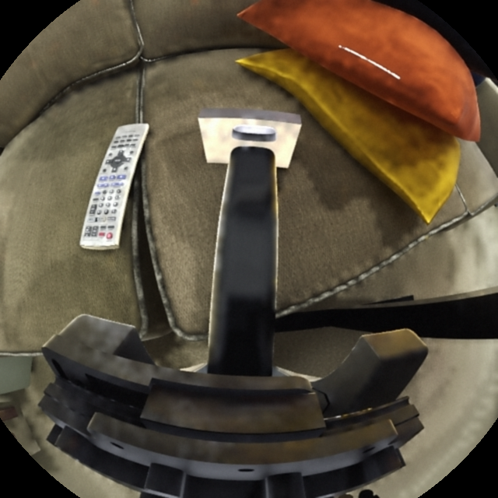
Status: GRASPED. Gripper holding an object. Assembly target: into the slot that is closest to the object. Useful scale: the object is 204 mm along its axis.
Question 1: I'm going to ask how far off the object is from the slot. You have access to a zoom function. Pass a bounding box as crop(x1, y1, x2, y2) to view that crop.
crop(100, 40, 390, 330)
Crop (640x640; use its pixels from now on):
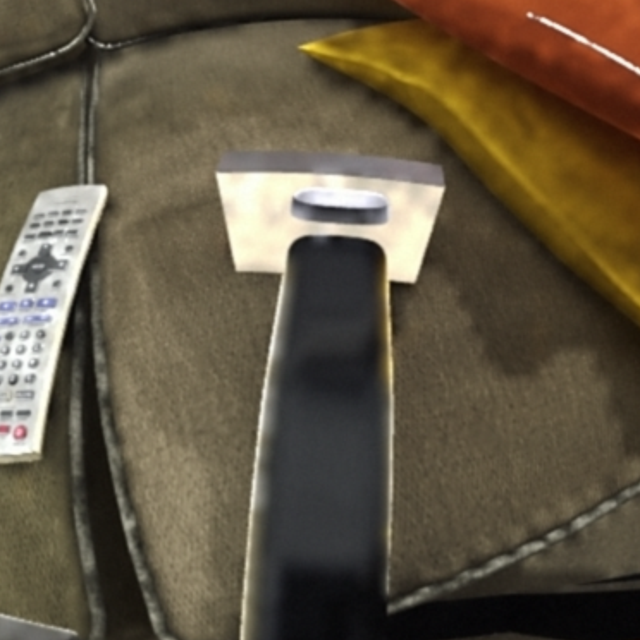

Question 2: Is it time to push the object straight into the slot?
No. Shift the object 7.4 mm toward the viewer. Then guide it straight in.
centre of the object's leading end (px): [337, 245]
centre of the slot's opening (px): [340, 207]
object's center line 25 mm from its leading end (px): [335, 291]
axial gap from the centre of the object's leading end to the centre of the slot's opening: 17.3 mm
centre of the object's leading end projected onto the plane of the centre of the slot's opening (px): [339, 218]
